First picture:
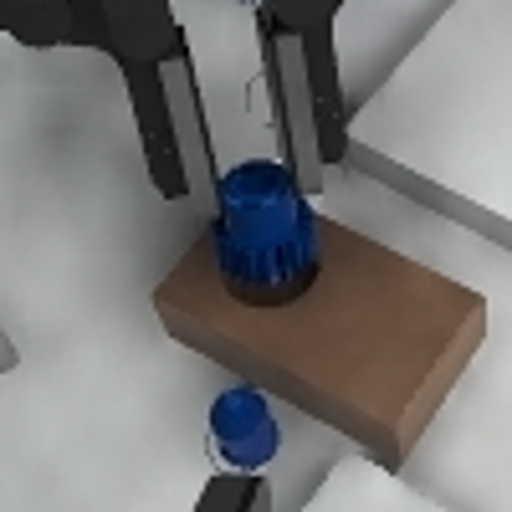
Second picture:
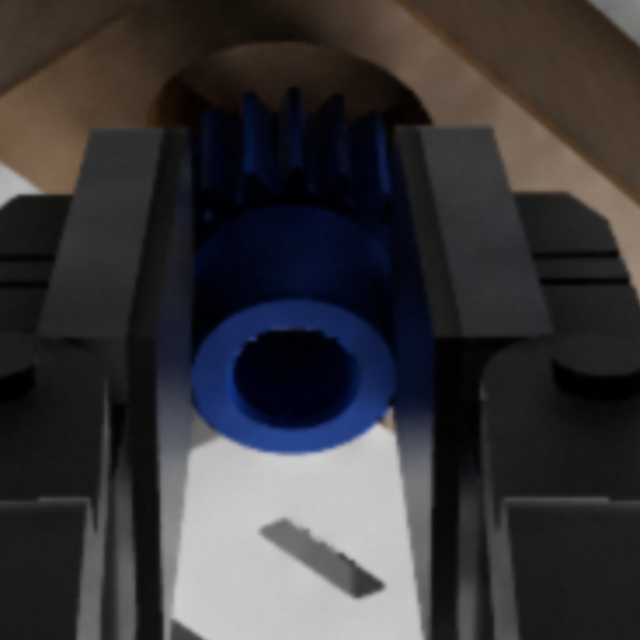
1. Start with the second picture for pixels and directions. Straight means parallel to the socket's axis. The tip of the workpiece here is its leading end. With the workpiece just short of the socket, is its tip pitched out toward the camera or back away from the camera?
Back away from the camera
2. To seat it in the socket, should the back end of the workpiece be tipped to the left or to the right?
left
